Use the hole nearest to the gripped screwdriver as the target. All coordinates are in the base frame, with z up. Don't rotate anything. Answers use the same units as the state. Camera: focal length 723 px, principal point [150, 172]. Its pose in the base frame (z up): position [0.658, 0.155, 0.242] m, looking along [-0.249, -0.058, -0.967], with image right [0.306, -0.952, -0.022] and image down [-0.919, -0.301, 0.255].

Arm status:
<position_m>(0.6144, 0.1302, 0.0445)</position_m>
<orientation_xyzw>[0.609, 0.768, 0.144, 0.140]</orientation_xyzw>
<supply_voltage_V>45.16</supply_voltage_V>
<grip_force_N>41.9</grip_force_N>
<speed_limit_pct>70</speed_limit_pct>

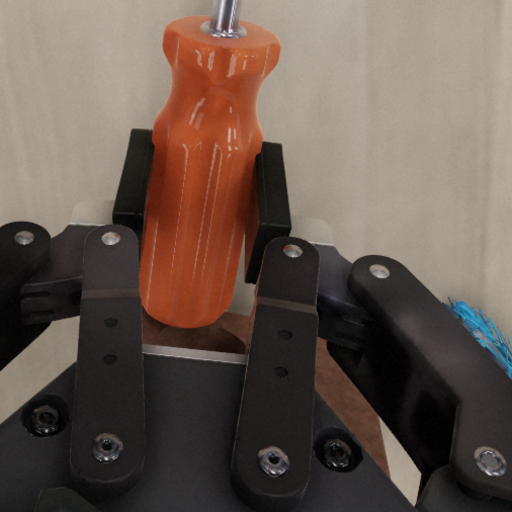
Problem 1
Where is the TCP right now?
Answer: (0.6144, 0.1302, 0.0445)

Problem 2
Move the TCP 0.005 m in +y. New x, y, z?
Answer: (0.6144, 0.1352, 0.0445)
